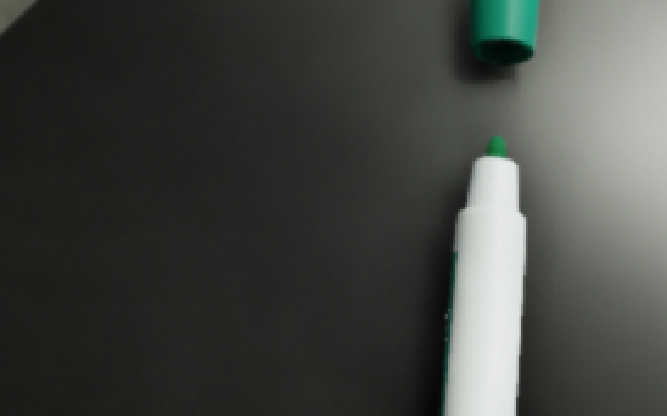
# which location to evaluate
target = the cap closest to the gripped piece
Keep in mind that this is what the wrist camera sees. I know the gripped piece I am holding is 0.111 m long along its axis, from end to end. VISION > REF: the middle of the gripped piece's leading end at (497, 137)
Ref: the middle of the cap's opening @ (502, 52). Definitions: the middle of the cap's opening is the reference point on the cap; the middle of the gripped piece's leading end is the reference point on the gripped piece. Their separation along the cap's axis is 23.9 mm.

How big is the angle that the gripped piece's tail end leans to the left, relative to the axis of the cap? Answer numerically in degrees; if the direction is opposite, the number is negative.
1

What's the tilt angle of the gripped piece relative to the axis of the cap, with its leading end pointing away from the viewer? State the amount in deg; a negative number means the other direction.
1

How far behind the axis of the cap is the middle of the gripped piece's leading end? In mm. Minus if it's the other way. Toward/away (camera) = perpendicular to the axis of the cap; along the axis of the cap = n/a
-0.2

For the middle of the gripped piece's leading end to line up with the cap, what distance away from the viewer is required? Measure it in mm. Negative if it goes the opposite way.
0.2

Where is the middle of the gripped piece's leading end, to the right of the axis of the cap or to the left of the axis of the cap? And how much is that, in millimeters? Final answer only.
0.2 mm left

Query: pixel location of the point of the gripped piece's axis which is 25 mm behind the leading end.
(490, 231)

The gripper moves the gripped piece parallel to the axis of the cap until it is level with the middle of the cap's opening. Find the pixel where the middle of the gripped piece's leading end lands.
(502, 52)
